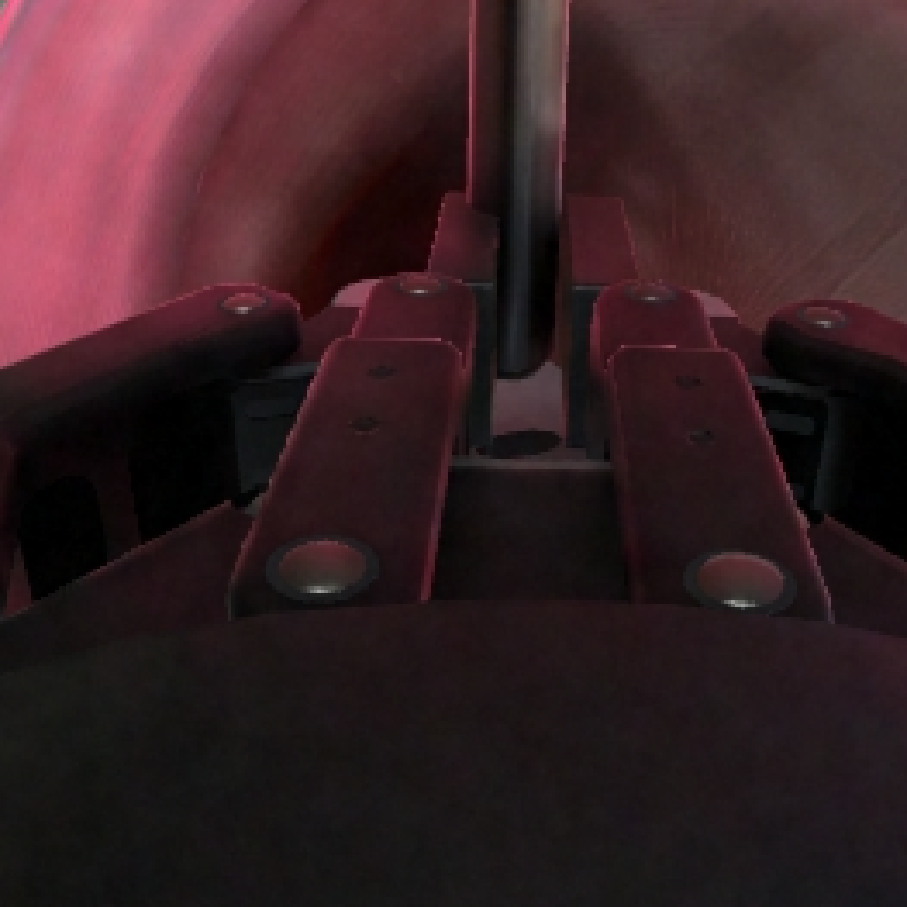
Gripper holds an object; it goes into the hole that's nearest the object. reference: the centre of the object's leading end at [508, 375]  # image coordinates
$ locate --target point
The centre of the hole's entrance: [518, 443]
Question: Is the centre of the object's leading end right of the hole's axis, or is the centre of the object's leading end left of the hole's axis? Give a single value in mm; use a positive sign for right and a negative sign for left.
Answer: -0.3
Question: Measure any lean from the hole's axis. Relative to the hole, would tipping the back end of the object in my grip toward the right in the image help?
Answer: No
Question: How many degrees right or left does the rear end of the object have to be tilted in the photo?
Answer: 7° left.
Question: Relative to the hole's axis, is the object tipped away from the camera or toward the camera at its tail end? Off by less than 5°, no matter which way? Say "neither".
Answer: toward
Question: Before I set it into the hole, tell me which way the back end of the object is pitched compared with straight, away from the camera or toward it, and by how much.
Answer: Toward the camera by 11°
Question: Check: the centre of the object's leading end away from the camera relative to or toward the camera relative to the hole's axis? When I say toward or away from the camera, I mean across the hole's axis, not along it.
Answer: toward
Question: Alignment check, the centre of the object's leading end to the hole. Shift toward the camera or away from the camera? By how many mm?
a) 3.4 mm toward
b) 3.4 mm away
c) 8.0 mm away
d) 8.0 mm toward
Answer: c
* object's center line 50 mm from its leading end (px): [519, 40]
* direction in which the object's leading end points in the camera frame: [-0.03, 0.92, 0.39]
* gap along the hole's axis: 13.4 mm
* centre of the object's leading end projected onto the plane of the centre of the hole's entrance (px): [518, 460]
